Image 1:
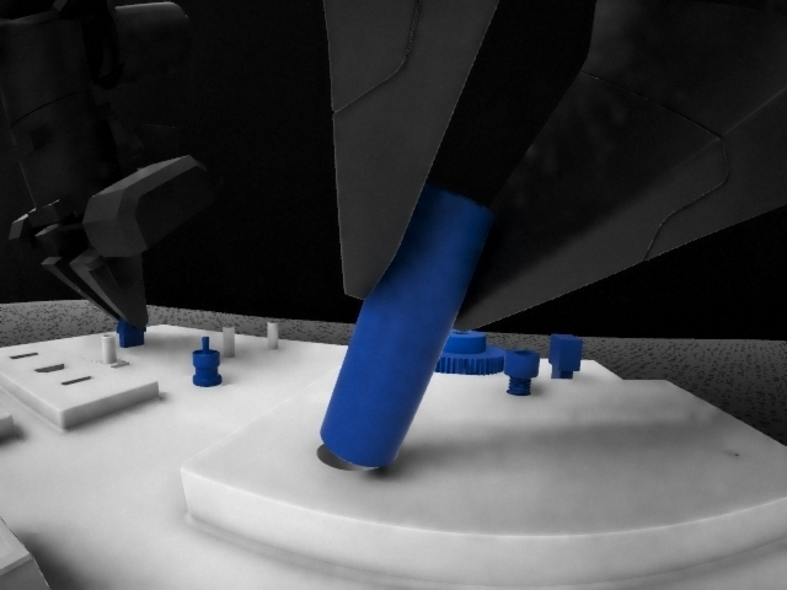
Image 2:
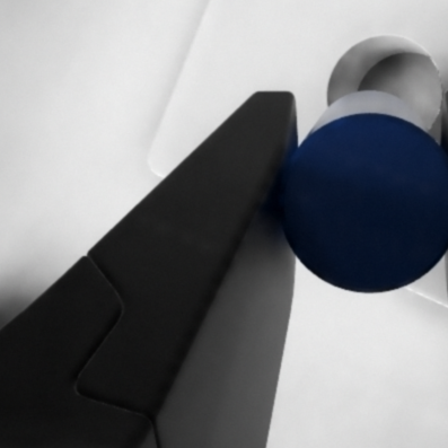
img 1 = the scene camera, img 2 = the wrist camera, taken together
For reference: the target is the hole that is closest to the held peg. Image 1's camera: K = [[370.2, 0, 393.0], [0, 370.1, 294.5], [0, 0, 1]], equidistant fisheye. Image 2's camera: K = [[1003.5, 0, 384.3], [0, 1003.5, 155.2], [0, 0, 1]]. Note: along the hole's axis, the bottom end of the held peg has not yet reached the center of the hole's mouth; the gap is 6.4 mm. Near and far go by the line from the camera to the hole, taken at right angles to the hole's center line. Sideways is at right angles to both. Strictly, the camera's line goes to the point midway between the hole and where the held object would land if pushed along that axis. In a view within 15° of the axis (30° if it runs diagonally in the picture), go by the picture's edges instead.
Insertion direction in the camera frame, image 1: [-0.04, 1.00, 0.04]
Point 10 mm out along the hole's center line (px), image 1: [355, 411]
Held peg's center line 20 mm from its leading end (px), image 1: [392, 354]

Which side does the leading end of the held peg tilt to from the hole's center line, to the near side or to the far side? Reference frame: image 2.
Far side

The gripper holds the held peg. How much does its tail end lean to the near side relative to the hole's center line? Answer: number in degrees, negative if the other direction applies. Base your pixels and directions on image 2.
18.6
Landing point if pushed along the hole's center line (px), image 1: [358, 470]
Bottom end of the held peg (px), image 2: [369, 149]
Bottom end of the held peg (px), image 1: [358, 442]
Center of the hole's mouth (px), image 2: [383, 93]
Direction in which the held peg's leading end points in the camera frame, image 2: [-0.02, -0.11, 0.99]
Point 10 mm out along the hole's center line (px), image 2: [364, 83]
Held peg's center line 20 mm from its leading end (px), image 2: [369, 166]

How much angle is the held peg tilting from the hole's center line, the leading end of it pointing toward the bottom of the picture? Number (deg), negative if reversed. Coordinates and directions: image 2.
-3.6

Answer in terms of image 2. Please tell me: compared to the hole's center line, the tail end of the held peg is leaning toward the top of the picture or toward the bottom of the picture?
Down
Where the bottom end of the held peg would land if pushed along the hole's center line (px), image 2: [382, 152]
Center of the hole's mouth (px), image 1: [354, 452]

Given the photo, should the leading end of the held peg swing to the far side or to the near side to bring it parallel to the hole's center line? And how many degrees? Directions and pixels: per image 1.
9.0 degrees to the near side
